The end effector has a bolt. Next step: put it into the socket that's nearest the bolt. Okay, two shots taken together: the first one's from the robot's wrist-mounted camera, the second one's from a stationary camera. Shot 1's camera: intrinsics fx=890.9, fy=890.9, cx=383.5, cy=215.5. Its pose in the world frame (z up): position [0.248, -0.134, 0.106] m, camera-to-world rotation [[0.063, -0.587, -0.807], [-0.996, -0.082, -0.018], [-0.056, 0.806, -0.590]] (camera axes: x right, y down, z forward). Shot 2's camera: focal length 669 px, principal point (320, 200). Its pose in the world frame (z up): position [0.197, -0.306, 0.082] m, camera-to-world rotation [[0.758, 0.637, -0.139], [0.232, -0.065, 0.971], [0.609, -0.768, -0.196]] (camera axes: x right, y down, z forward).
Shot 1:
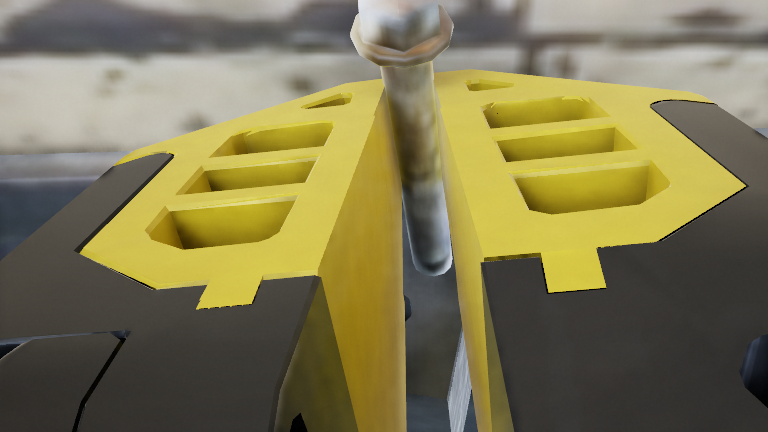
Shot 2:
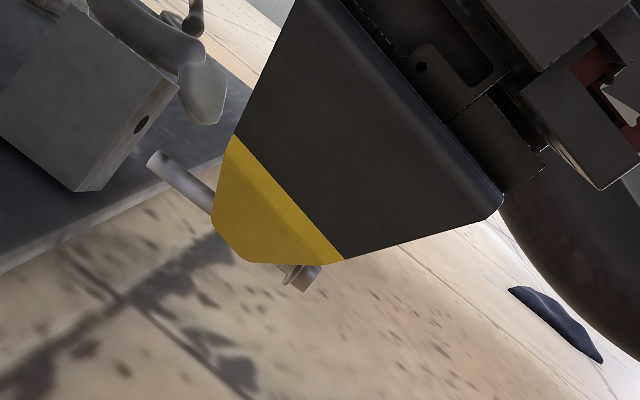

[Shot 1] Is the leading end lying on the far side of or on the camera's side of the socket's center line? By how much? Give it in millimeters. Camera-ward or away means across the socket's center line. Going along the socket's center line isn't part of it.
1.9 mm to the far side

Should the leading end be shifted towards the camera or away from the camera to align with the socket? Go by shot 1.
towards

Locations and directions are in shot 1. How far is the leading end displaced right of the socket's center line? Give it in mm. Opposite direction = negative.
7.5

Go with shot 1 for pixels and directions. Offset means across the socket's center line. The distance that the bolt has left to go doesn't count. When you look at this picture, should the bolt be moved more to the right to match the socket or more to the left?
left
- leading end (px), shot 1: (432, 260)
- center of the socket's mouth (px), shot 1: (391, 308)
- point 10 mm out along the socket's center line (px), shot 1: (385, 275)
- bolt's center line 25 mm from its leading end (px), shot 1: (418, 157)
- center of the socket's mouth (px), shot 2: (141, 124)
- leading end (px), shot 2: (153, 158)
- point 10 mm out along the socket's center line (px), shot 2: (170, 147)
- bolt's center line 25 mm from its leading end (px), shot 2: (228, 216)
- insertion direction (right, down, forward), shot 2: [-0.79, -0.62, -0.02]
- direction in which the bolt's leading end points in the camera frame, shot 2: [-0.79, -0.61, -0.04]
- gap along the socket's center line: 9.4 mm
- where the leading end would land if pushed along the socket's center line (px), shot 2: (124, 135)
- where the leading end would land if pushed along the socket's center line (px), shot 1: (435, 291)

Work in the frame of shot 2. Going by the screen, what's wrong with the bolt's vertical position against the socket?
It's low
